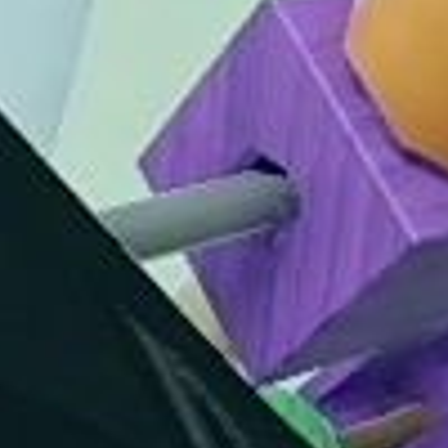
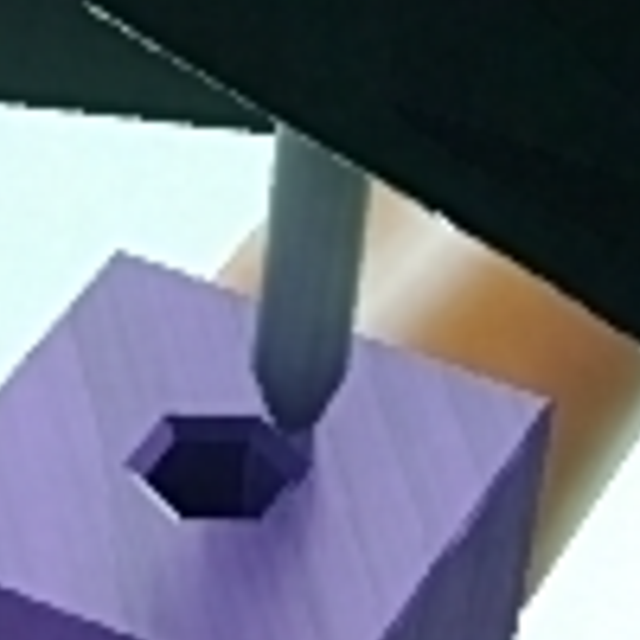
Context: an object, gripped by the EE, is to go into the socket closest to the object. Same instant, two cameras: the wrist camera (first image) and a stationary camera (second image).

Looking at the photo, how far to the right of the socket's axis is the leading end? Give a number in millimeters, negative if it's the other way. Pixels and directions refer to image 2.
3.1
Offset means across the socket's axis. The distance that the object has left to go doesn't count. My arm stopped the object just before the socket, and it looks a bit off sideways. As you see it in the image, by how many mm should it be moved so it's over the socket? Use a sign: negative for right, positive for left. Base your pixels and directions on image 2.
+3.1 mm
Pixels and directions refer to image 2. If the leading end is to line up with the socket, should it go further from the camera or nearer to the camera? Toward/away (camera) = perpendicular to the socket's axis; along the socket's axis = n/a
nearer
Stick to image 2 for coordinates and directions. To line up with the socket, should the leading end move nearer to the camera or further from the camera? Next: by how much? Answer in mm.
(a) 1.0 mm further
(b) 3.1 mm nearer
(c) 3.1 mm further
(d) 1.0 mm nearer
b
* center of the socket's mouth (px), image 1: (259, 198)
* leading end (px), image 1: (290, 191)
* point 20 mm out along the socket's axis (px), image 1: (40, 253)
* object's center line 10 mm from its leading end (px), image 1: (184, 219)
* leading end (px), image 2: (293, 420)
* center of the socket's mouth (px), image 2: (217, 467)
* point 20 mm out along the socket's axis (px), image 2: (253, 93)
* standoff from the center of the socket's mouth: 0.5 mm
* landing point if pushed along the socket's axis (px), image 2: (292, 429)
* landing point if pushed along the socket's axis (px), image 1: (295, 190)
